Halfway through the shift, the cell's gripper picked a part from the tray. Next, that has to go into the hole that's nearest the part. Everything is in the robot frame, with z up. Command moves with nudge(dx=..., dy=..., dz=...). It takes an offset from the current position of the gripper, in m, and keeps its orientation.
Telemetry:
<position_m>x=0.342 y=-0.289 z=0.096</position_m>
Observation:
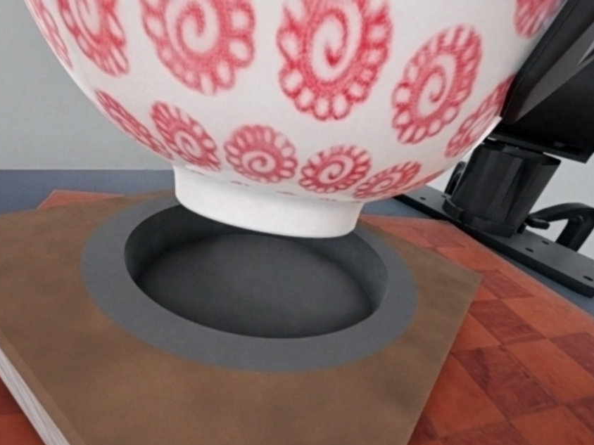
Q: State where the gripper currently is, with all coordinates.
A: x=0.342 y=-0.289 z=0.096
